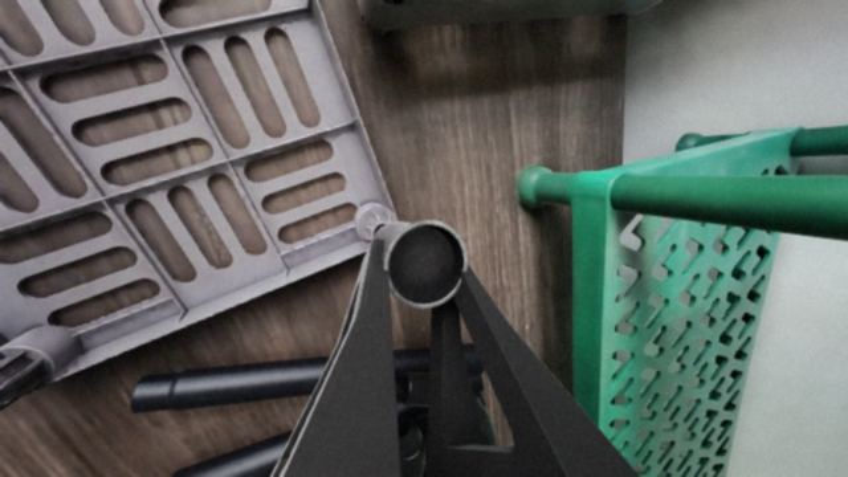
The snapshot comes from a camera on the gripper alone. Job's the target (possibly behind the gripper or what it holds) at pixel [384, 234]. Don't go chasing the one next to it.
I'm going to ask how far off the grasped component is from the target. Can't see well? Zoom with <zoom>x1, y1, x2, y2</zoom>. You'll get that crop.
<zoom>330, 200, 470, 340</zoom>
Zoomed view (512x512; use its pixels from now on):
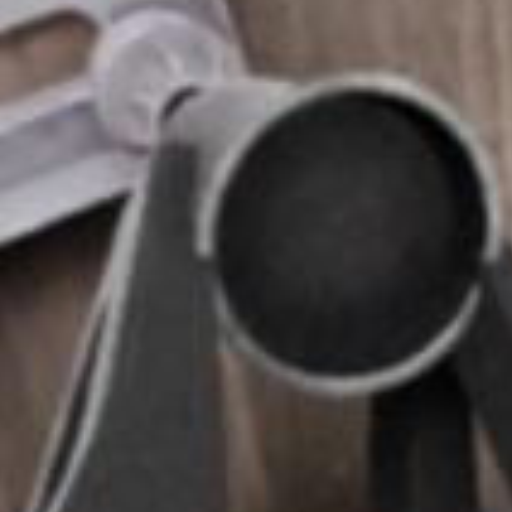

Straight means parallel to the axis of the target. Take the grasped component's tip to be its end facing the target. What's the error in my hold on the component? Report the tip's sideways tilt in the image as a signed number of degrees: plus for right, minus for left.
-2°

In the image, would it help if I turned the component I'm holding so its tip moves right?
Yes

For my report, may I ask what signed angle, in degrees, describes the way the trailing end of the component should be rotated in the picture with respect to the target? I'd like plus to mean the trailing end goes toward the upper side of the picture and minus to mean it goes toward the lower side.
-7°

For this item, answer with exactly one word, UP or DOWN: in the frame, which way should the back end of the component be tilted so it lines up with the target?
DOWN
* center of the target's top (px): (200, 126)
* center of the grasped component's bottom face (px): (241, 171)
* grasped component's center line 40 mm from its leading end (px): (359, 238)
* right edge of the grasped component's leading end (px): (329, 163)
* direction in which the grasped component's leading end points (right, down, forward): [-0.34, -0.11, 0.93]
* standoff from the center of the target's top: 25 mm
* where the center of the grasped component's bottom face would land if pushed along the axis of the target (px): (202, 127)
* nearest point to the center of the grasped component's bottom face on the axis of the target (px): (239, 171)
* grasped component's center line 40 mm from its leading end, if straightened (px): (348, 293)
